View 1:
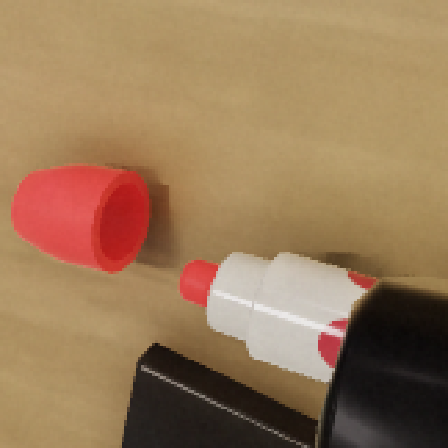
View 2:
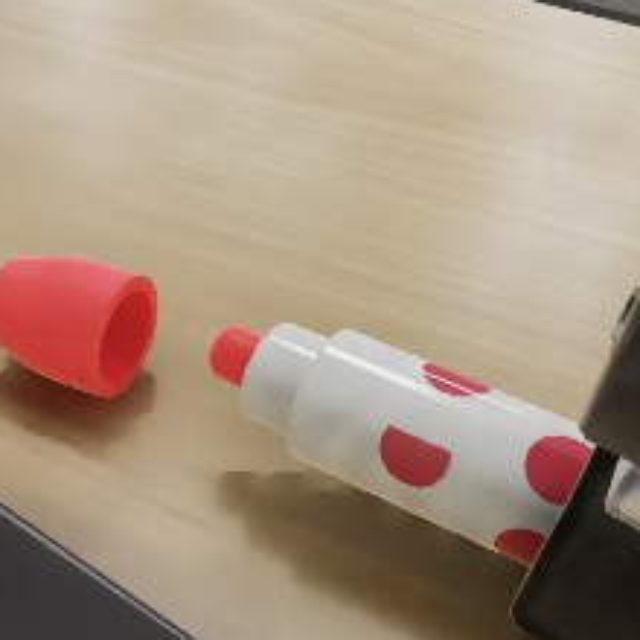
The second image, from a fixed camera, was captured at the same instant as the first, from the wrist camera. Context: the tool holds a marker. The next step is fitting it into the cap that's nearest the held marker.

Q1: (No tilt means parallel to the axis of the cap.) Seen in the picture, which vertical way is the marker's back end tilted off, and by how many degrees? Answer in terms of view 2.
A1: Down, 6°
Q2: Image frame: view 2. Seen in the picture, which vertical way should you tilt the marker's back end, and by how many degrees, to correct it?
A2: Up, 6°
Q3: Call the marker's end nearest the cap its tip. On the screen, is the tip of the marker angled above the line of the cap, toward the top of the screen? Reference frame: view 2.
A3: Yes
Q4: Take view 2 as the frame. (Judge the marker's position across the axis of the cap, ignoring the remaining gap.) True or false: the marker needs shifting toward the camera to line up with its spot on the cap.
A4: False
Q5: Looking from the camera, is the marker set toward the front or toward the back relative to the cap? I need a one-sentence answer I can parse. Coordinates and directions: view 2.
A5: It is set toward the front.
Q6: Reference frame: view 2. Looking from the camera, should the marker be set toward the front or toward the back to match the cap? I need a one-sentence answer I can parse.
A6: It should be set toward the back.
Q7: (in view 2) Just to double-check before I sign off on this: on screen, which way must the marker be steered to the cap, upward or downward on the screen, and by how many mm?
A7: Downward, 2.4 mm
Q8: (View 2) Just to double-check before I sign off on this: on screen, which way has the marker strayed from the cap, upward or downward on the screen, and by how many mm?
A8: Upward, 2.4 mm
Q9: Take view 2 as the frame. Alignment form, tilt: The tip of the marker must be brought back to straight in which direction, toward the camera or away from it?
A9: The tip must be brought back 5° toward the camera.
